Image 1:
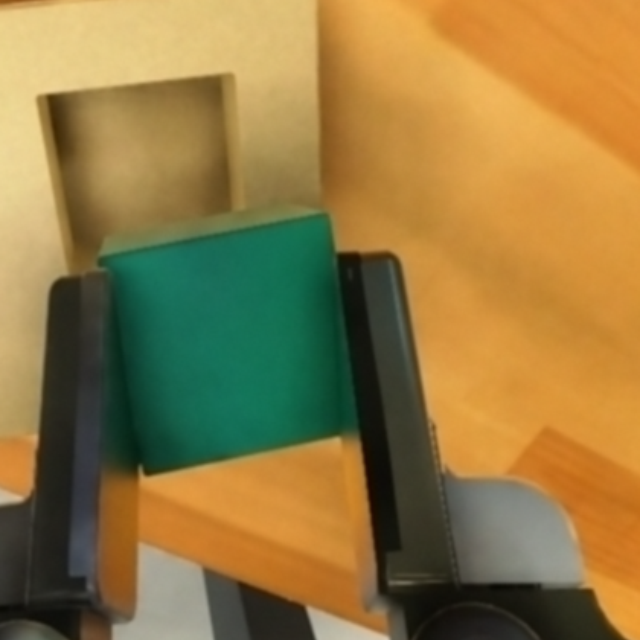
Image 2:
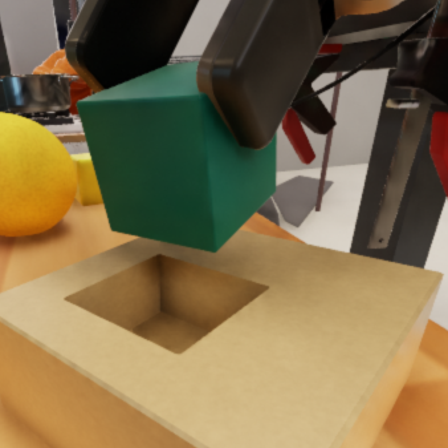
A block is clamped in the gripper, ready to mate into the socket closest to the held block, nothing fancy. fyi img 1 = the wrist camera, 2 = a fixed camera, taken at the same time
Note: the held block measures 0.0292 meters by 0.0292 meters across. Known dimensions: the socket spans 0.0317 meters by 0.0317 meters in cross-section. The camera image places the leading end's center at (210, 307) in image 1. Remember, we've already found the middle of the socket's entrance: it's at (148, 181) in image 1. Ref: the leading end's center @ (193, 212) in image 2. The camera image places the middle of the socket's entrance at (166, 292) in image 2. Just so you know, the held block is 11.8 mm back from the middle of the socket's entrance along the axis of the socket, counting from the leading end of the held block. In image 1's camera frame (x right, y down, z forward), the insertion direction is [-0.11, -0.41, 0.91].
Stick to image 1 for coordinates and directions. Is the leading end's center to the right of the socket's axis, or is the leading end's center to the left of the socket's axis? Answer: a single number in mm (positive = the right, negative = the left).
4.5
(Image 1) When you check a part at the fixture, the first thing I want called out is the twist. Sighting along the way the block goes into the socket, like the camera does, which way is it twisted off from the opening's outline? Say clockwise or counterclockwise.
counterclockwise
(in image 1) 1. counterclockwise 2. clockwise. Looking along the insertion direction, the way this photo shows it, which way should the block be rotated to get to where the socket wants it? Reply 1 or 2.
2
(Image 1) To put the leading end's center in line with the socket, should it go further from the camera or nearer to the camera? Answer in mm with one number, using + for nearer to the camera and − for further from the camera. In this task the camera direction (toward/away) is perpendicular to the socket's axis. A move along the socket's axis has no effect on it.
19.8
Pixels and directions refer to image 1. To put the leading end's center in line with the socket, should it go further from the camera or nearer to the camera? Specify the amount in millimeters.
nearer, 19.8 mm
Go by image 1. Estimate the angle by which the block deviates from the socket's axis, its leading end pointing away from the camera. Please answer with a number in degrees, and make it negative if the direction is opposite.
12.5
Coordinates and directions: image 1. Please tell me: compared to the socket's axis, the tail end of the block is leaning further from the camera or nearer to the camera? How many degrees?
nearer, 12.5°
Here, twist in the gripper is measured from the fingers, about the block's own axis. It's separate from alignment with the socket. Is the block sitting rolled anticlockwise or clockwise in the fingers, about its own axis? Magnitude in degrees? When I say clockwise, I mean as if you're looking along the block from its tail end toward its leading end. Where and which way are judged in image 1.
anticlockwise, 5.0°
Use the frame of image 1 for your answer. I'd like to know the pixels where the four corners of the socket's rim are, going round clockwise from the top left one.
(34, 94), (234, 71), (248, 259), (69, 282)
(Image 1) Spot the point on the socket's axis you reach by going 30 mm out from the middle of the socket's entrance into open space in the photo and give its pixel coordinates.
(159, 236)
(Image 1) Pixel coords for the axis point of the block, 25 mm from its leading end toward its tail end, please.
(230, 341)
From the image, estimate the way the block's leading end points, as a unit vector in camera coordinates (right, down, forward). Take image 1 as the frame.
[-0.09, -0.20, 0.98]
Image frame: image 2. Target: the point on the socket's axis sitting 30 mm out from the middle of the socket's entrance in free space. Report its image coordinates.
(164, 143)
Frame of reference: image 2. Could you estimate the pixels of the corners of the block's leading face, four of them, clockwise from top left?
(110, 231), (177, 182), (277, 192), (215, 254)
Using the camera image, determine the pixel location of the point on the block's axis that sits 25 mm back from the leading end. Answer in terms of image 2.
(178, 100)
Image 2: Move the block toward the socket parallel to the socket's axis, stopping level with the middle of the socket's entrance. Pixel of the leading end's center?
(192, 257)
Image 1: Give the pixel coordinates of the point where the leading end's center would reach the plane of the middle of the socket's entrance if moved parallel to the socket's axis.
(202, 281)
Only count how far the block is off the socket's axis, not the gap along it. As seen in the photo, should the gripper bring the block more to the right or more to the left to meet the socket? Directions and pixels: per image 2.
It should bring it more to the left.
